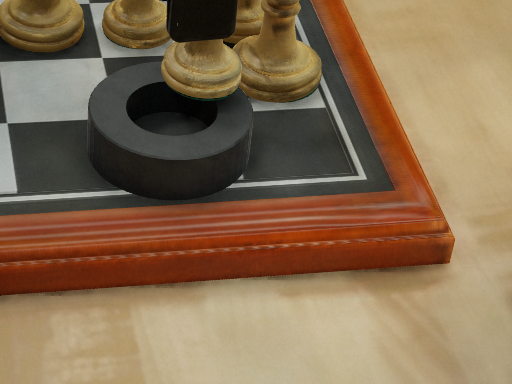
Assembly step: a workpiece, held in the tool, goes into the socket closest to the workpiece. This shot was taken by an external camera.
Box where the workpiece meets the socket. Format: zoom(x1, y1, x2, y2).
zoom(60, 0, 280, 220)
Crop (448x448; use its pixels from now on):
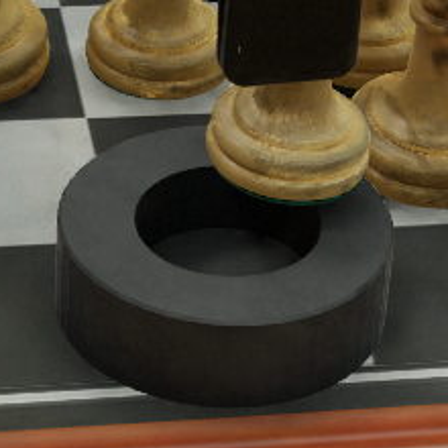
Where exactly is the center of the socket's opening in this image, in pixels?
x=226, y=219
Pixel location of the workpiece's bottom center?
x=286, y=156
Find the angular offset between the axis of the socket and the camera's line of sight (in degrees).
54
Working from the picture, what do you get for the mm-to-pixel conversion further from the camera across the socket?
3.4
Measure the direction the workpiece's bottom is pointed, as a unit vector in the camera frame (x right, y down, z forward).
[-0.15, 0.77, 0.62]
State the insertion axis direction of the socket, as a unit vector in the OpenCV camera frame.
[-0.10, 0.77, 0.63]
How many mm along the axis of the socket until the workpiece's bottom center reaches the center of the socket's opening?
8.0 mm
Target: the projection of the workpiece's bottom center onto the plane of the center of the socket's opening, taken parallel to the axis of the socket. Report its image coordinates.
x=283, y=193
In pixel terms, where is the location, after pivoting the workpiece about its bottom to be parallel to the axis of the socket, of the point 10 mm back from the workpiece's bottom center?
x=290, y=108
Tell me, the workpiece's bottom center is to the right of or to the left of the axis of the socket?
right
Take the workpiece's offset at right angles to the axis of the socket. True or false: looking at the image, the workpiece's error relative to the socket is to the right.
True
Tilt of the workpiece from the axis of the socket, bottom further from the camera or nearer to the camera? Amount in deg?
0°
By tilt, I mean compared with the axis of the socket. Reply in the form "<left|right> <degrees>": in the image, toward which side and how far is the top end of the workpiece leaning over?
right 3
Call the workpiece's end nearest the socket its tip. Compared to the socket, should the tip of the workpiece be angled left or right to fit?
Right.
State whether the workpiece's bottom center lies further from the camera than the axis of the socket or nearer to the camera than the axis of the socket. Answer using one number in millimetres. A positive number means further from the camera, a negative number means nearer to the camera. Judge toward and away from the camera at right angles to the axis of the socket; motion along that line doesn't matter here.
9.0
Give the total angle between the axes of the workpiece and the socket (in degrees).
3
